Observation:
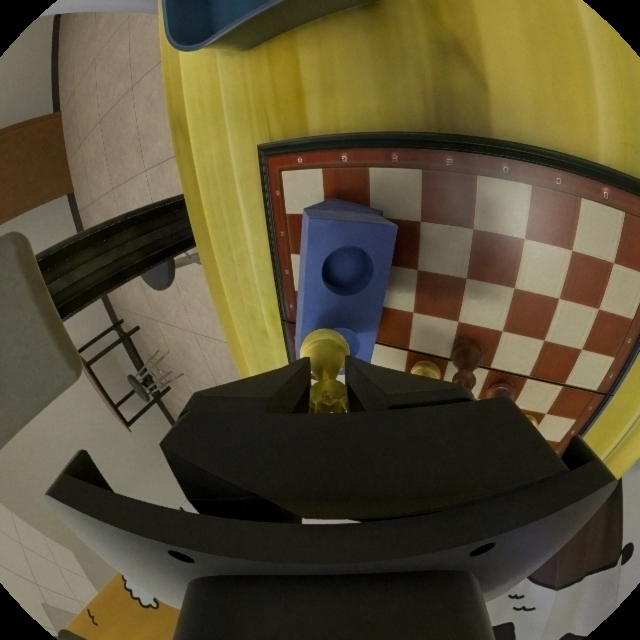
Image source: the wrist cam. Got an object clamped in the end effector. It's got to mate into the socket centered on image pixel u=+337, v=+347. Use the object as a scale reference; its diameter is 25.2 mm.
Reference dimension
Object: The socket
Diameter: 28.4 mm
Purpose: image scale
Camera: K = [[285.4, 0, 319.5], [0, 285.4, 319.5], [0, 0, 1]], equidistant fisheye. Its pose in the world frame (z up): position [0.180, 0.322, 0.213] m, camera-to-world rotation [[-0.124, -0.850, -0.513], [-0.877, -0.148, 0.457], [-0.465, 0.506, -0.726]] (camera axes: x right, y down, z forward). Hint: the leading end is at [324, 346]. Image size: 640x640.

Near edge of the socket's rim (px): [332, 328]
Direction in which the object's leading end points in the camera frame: [-0.04, -0.54, 0.84]
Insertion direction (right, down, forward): [-0.14, -0.50, 0.86]
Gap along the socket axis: 17 mm
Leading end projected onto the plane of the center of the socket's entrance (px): [319, 329]
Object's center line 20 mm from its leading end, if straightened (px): [330, 370]
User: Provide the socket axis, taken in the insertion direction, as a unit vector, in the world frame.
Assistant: [0.00, 0.59, -0.81]
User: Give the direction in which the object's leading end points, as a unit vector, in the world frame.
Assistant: [0.03, 0.50, -0.86]
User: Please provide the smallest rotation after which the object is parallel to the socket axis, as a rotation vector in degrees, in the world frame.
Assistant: [6, 1, 1]
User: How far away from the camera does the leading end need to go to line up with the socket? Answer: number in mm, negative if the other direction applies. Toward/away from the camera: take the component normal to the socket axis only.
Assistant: 17
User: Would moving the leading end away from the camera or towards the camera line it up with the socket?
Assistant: Away
